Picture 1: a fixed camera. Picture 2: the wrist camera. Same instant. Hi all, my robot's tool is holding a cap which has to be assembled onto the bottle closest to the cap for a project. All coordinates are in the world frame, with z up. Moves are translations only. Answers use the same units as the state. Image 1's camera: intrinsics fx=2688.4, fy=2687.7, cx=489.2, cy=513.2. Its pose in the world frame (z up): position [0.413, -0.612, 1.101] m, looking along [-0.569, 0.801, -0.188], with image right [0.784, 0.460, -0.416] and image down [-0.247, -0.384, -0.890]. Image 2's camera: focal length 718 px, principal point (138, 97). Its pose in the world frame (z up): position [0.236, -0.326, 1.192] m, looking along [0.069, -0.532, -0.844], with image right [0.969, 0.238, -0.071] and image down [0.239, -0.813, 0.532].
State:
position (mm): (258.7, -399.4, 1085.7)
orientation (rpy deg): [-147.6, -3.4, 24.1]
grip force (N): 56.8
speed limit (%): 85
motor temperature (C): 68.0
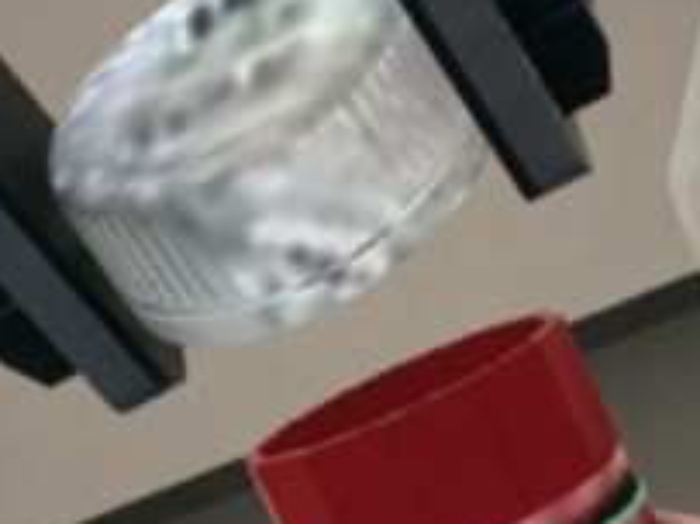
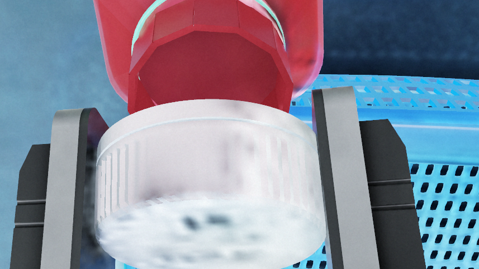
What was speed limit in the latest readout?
85%
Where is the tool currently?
(258.7, -399.4, 1085.7)
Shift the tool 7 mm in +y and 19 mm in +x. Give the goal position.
(277.7, -392.4, 1085.7)
